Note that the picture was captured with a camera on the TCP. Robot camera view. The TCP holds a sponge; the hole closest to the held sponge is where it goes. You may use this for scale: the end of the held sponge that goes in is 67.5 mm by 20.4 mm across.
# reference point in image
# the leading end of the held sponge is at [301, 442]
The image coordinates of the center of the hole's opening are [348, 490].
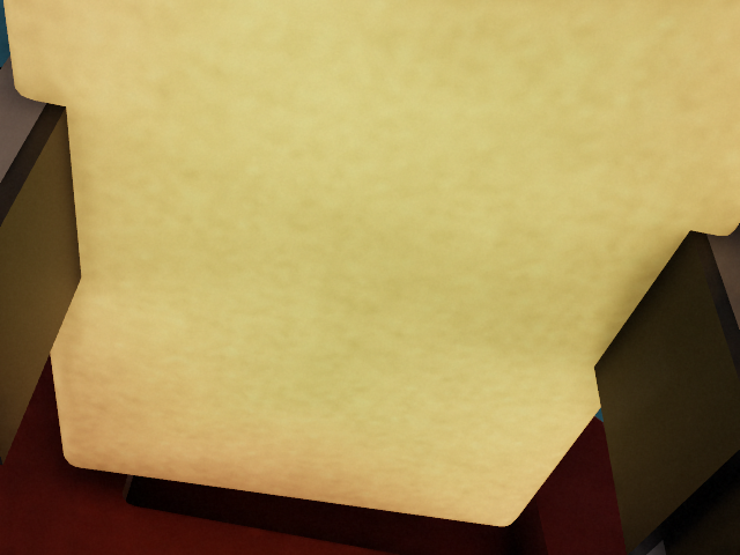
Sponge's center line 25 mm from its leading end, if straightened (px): [343, 319]
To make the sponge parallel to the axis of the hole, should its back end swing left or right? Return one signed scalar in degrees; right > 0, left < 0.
2
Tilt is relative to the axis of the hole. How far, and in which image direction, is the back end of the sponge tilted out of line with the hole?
2° to the left
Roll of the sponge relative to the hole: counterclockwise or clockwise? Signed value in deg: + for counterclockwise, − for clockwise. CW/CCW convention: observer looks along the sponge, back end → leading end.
0
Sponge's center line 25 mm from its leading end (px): [324, 347]
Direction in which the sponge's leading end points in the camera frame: [-0.19, 0.66, 0.73]
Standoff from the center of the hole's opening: 7.7 mm
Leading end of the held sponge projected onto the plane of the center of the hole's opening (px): [290, 475]
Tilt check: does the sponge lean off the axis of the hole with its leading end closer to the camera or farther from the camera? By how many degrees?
15° farther
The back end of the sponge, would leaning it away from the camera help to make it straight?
Yes
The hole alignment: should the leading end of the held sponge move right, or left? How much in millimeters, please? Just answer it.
9.6 mm right
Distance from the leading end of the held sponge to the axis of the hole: 9.7 mm
